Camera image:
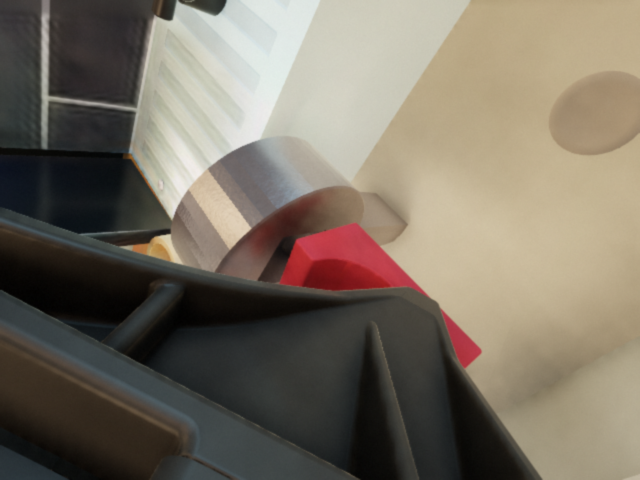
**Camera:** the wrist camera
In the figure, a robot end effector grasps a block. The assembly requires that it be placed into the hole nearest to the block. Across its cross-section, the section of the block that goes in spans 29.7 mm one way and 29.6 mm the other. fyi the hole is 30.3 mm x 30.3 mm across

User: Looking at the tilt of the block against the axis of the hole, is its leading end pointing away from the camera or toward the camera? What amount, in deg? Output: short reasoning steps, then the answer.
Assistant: If it were straight, the block would be seen about 69° from end-on
It's seen about 65° from end-on
Its rear end leans 69 - 65 = 4° toward the camera, so its leading end points away from the camera
Answer: Away, 4 deg
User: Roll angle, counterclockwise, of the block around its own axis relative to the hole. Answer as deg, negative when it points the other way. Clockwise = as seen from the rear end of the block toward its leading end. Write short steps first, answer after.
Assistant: Across its leading end, its midline runs from (283, 267) to (342, 247)
Matched to the hole, that would run from (286, 262) to (339, 252)
So it's rolled about 11° counterclockwise
Answer: 11
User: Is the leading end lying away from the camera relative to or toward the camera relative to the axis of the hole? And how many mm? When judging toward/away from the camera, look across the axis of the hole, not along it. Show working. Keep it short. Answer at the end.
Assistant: Leading end at (315, 257), hole at (294, 258)
Gap along the axis ≈ 8.8 mm
Pushed straight in, it lands at (301, 240)
Its miss has a component of 9.3 px toward the camera
Scale that way ≈ 1.02 px/mm
Offset = 9.3 / 1.02 = 9.1 mm
Answer: Toward, 9.1 mm
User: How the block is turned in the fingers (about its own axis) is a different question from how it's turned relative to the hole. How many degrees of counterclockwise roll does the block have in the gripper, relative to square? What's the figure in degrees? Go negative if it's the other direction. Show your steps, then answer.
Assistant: Across its leading end, its midline runs from (283, 267) to (342, 247)
Square in the fingers, that would run from (285, 263) to (340, 251)
So it's rolled about 9° counterclockwise
Answer: 9
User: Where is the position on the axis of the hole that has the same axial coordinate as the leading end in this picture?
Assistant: (306, 274)
